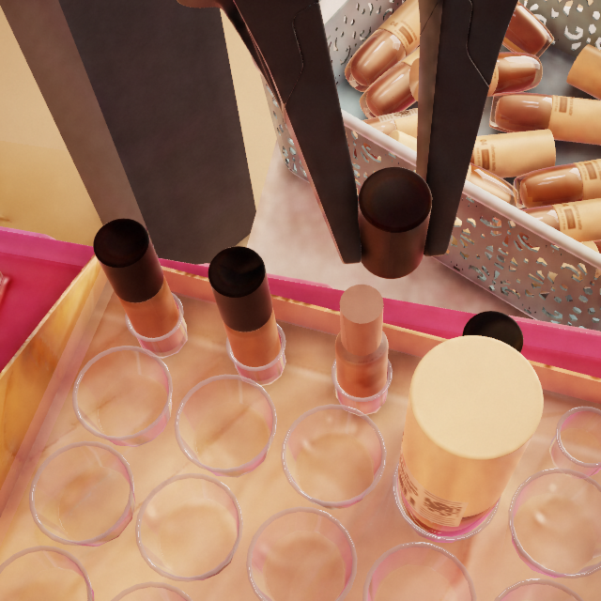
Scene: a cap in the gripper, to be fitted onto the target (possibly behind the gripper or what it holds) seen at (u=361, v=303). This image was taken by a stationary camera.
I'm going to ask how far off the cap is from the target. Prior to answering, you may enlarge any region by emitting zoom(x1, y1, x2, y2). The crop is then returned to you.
zoom(280, 180, 520, 420)
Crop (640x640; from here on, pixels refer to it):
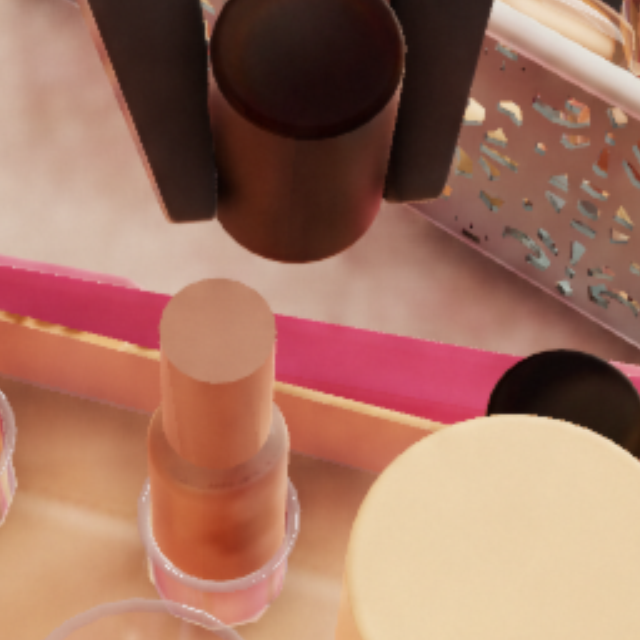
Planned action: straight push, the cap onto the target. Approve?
No. Swing the cap's upper end 4.5° farther from the camera, pivoting on its leading end. Move the cap 6.3 mm left. Then push it straight on.
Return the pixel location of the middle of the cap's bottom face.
(294, 185)
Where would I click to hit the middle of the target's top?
(217, 330)
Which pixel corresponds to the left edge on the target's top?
(158, 327)
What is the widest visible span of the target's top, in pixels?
118
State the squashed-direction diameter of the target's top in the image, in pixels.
105
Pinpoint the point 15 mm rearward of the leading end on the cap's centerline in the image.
(304, 104)
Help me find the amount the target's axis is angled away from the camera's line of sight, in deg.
26.1
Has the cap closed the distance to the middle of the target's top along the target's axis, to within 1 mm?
No
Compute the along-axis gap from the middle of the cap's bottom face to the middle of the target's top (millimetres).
28.8
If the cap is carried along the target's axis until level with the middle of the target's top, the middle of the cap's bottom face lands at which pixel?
(284, 336)
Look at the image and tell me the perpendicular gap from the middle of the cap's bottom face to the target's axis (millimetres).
6.3
